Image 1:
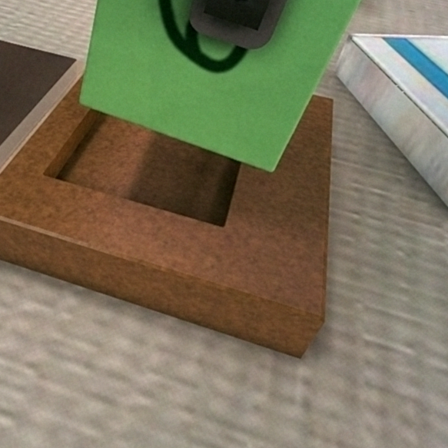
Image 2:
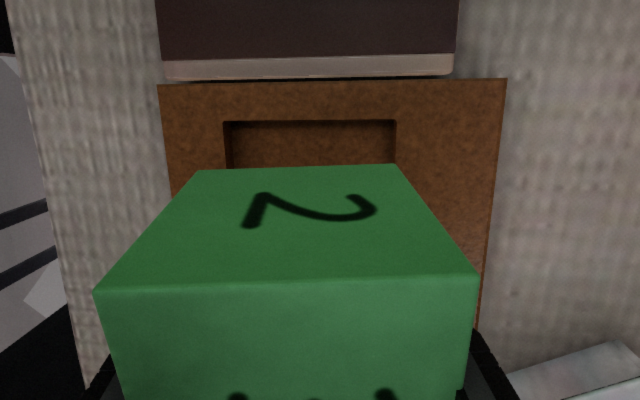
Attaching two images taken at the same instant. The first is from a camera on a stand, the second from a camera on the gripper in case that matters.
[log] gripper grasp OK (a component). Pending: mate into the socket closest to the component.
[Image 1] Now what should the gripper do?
Swing the component's tail end 6.9° left and 5.7° to the near side, pivoting on its leading end. Move the component 10.4 mm left and 2.1 mm to the far side. Then guide it straight in.
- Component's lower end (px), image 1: (192, 98)
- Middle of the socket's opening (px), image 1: (156, 146)
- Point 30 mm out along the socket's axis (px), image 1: (166, 81)
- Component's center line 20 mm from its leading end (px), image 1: (209, 46)
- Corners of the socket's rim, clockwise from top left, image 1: (106, 86), (251, 122), (224, 228), (42, 174)
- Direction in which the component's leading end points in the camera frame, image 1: [-0.22, 0.76, 0.62]
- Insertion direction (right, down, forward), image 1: [-0.08, 0.72, 0.69]
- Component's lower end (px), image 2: (301, 251)
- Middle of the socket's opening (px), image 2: (309, 203)
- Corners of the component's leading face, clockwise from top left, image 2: (196, 169), (396, 162), (387, 320), (221, 327)
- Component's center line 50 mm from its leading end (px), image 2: (298, 358)
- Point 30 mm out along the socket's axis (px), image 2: (300, 228)
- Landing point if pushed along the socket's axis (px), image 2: (309, 226)
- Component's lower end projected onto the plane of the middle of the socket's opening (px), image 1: (181, 153)
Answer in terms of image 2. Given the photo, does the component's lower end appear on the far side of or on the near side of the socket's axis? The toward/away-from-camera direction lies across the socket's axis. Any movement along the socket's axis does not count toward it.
Far side
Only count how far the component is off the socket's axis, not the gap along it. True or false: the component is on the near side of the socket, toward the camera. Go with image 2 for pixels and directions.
False
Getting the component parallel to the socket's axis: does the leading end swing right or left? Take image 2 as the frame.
Right
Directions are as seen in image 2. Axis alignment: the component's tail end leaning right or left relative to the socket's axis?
Right
